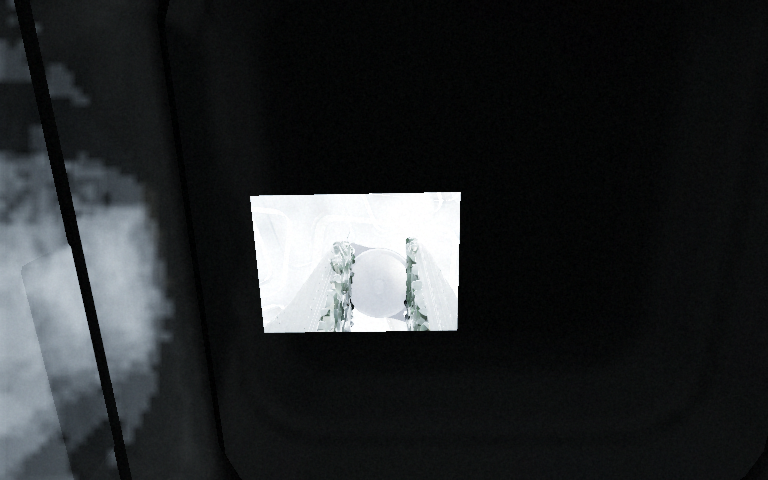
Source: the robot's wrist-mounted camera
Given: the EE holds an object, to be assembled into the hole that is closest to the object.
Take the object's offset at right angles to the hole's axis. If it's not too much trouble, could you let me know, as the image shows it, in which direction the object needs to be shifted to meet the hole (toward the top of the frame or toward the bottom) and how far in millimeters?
Toward the top of the frame, 4.4 mm

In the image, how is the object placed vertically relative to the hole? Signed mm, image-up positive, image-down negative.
-4.4 mm

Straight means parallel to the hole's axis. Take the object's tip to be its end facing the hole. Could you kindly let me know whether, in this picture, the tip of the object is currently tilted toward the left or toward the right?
The tip is tilted toward the left.

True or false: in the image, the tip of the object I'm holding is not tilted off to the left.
False

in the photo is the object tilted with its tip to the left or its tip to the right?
left

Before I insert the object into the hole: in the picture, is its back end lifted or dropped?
Dropped
